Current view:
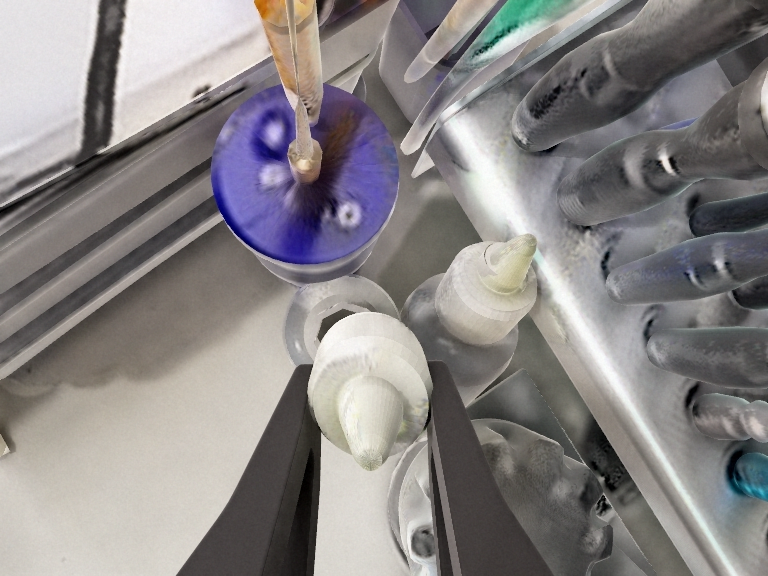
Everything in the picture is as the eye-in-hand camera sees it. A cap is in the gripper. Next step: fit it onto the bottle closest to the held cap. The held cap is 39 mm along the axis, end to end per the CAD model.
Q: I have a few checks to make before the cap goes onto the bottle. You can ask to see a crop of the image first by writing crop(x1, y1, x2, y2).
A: crop(200, 260, 470, 530)
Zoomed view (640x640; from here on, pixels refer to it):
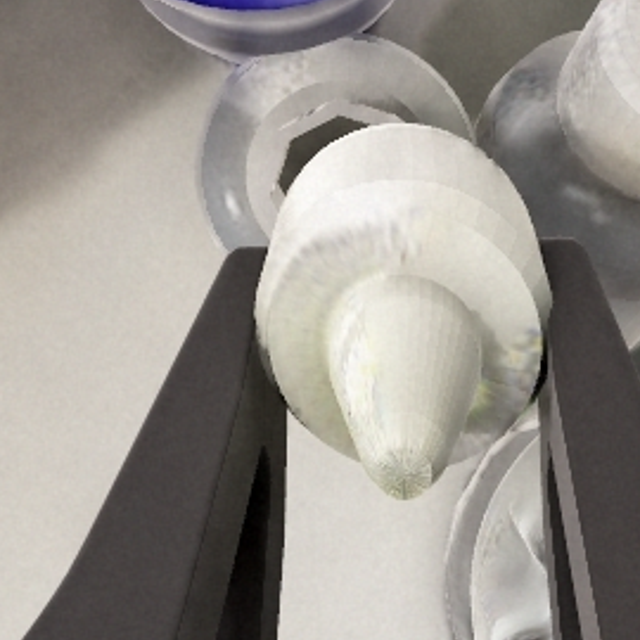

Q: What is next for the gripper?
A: Tilt the cap's back end 4° to the right and 12° toward the top of the picture, pivoting on its leading end. Move the cap 0.51 cm to the left and 0.33 cm toward the top of the picture. Then slide it straight on.

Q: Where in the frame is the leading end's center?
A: (404, 246)

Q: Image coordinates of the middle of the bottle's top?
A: (344, 190)

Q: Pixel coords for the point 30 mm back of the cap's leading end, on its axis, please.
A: (395, 397)

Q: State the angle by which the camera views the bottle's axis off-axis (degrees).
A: 5°

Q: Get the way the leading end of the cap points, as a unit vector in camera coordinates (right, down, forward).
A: [0.00, -0.20, 0.98]

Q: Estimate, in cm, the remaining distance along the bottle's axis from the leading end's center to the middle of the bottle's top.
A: Hard to tell from nearly end-on: probably 0.70 to 2.20 cm. A side view would settle it.

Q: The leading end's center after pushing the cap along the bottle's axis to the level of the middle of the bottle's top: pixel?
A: (395, 222)

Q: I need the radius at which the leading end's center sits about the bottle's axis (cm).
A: 0.61 cm
